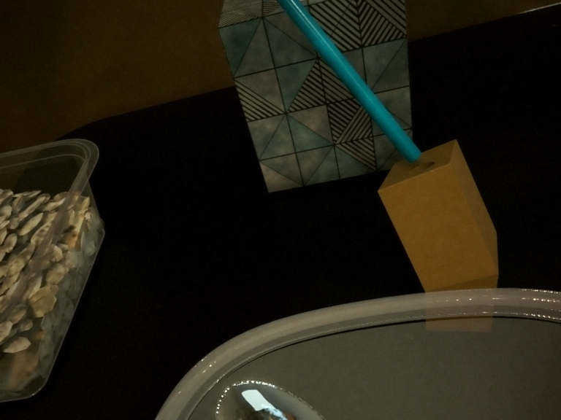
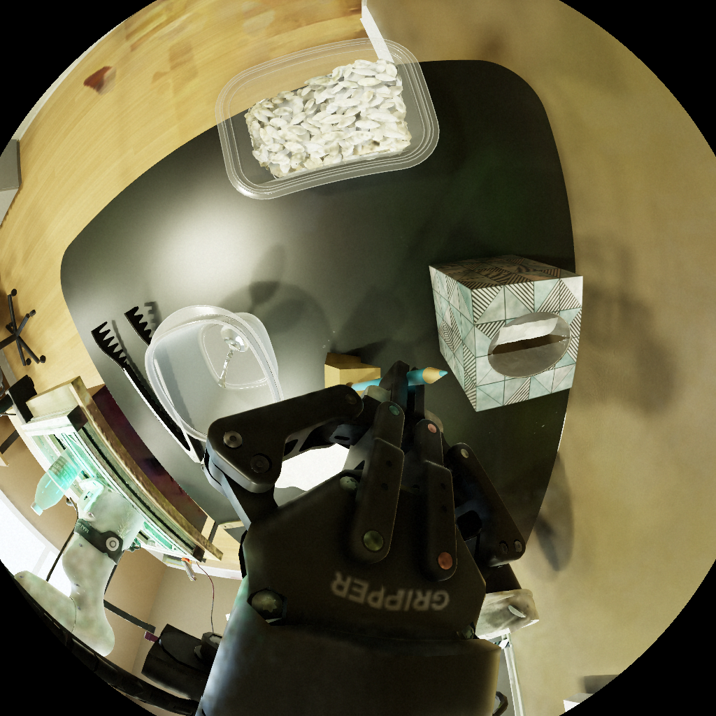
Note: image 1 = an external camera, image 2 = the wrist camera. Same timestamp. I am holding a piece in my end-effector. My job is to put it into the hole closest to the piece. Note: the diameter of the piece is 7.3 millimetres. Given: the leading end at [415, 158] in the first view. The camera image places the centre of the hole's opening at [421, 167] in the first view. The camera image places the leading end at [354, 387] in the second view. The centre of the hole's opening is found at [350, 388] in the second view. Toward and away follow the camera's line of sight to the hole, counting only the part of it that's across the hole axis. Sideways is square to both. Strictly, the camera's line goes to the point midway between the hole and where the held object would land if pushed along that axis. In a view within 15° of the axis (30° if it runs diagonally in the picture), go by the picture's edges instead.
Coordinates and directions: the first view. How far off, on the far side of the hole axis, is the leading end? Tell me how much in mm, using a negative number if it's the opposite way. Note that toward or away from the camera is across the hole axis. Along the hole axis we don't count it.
3.4
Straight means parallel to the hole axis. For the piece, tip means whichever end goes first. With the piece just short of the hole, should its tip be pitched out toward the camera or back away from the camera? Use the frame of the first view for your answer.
Out toward the camera
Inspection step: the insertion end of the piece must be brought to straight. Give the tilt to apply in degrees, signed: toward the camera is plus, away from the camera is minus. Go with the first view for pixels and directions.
6°
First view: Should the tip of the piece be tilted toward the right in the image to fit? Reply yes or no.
no
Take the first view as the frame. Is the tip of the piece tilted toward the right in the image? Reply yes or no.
yes
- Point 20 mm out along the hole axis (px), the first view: [403, 127]
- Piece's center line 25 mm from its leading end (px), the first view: [381, 117]
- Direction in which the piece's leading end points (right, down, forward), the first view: [0.66, 0.72, 0.19]
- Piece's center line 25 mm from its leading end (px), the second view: [360, 386]
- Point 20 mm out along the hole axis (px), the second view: [357, 391]
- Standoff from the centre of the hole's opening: 4.2 mm
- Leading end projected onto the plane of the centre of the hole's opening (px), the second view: [353, 386]
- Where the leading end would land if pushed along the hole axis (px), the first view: [419, 167]
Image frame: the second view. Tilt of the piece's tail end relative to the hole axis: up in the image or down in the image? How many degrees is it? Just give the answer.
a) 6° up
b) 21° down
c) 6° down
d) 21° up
a
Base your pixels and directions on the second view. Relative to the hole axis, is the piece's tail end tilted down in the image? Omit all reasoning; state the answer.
No
